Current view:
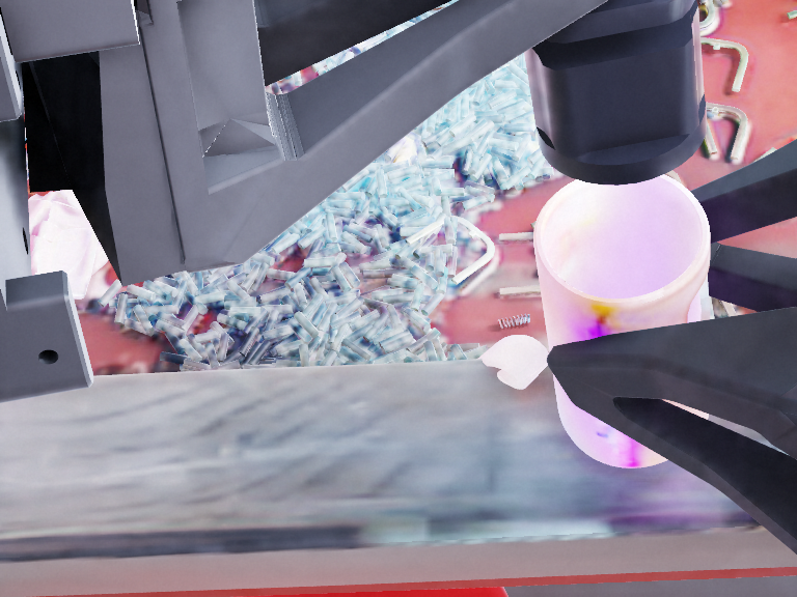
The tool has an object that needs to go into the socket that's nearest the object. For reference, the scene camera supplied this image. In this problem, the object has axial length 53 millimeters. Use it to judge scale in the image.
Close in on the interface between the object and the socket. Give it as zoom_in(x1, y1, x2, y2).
zoom_in(357, 0, 797, 440)
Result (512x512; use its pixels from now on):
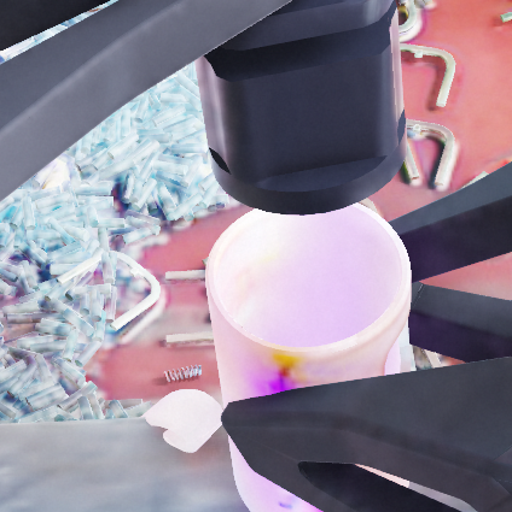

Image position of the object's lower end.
[308, 155]

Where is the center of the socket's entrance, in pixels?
[306, 270]

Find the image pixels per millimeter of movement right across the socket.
6.6

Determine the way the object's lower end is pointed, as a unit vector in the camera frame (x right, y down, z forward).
[0.18, 0.71, 0.68]

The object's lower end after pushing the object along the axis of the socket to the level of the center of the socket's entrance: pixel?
[316, 274]

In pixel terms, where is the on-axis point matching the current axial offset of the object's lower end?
[298, 152]

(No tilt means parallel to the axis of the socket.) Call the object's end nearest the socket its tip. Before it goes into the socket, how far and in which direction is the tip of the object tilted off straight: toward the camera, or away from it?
10° toward the camera

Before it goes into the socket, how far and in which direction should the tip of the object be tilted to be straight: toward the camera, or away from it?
10° away from the camera

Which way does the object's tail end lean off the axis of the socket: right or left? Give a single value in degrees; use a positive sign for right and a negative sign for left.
-2

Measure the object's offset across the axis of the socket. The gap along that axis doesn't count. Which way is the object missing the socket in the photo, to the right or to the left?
It's missing it to the right.

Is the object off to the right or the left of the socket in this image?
The right

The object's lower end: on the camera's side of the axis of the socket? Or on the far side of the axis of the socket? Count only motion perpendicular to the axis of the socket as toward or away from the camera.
camera's side
